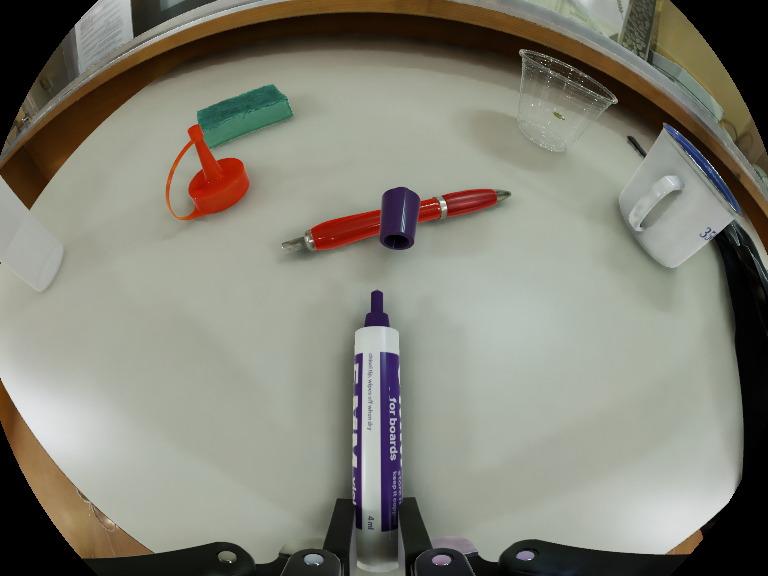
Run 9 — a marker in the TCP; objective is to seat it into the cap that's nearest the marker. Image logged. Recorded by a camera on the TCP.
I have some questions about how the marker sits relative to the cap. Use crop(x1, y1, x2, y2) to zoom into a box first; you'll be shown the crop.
crop(310, 210, 480, 380)
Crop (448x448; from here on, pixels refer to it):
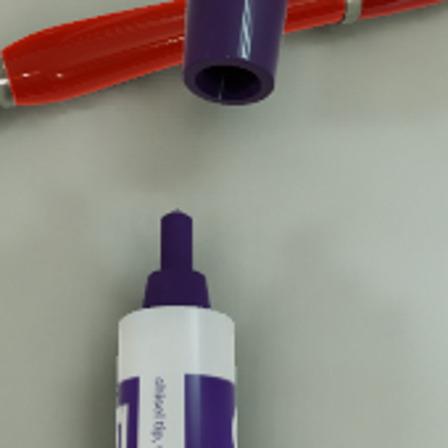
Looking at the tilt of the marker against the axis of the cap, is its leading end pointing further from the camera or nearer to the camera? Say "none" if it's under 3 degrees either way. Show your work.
If it were straight, the marker would be seen about 69° from end-on
It's seen about 63° from end-on
Its tail end leans 69 - 63 = 6° nearer to the camera, so its leading end points further from the camera
Answer: further
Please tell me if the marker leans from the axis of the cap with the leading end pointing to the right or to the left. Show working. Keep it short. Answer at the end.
Leading end at (176, 208)
30 mm back along its center line: (176, 395)
If it were straight, that would be at (152, 397)
The difference has a component of 24.1 px to the right
At about 6.91 px/mm, that's 24.1 / 6.91 = 3.5 mm
Its tail end leans asin(3.5 / 30) = 7° that way, so its leading end points to the left
Answer: left
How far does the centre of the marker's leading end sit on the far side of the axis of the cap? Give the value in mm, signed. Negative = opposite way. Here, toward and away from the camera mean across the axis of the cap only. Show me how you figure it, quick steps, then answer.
Leading end at (176, 208), cap at (228, 83)
Gap along the axis ≈ 22.0 mm
Pushed straight in, it lands at (192, 89)
Its miss has a component of 10.3 px further from the camera
Scale that way ≈ 3.03 px/mm
Offset = 10.3 / 3.03 = 3.4 mm
Answer: 3.4
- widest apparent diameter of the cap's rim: 67 px
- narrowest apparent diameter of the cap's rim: 35 px
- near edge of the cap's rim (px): (231, 65)
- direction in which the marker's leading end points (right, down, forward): [-0.01, -0.89, 0.46]
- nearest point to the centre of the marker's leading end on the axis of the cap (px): (214, 205)
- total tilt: 9 degrees
